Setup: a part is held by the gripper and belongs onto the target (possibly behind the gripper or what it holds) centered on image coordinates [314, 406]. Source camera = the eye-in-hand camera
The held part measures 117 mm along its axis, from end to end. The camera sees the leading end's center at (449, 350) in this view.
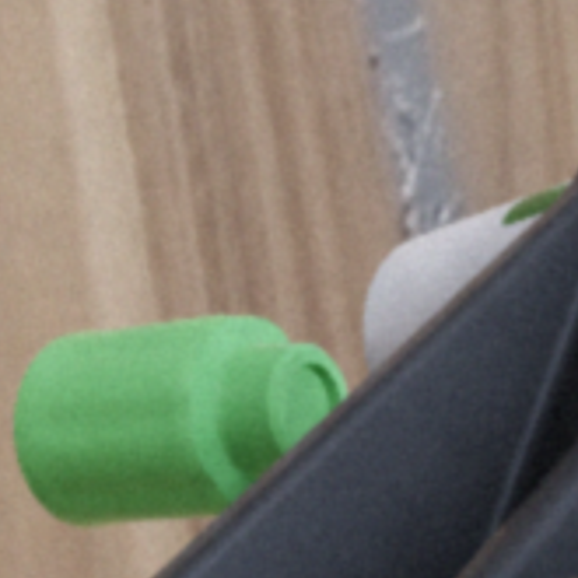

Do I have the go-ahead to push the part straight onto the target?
No. Tilt the part's tail end 7° down in the image and 12° farther from the camera, pivoting on its leading end. Move the part 3.1 mm down in the image and 12.1 mm farther from the camera. Then guide it straight on.
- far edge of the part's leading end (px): (533, 339)
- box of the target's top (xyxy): [272, 341, 354, 471]
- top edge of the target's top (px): (307, 341)
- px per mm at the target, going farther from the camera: 7.6
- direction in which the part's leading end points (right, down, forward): [-0.60, 0.33, 0.73]
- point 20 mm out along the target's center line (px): (510, 386)
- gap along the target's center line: 23.4 mm
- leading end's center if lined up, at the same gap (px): (546, 382)
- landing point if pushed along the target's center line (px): (214, 377)
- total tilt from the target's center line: 14°
